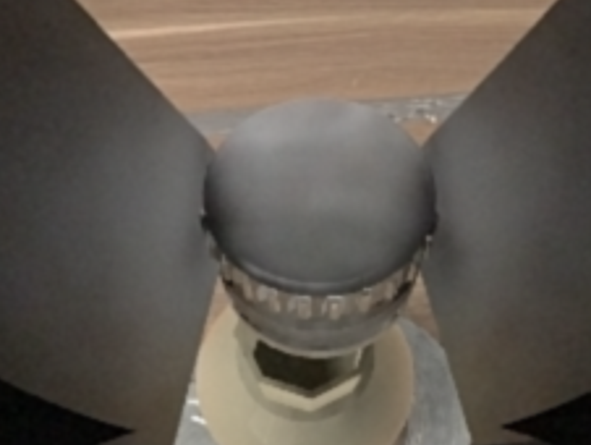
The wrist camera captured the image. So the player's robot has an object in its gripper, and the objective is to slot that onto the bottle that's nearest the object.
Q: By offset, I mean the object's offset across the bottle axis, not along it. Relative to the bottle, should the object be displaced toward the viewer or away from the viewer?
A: Toward the viewer
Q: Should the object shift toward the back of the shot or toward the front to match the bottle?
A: Toward the front
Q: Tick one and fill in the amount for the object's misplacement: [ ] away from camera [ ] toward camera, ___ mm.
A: Away from camera, 7 mm
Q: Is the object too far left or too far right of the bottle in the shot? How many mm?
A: Right, 2 mm
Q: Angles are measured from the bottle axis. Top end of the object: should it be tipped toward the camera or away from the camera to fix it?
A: toward
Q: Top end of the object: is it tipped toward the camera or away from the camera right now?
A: away
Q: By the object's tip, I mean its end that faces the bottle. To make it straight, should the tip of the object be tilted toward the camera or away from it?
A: The tip should be tilted 4.8° away from the camera.
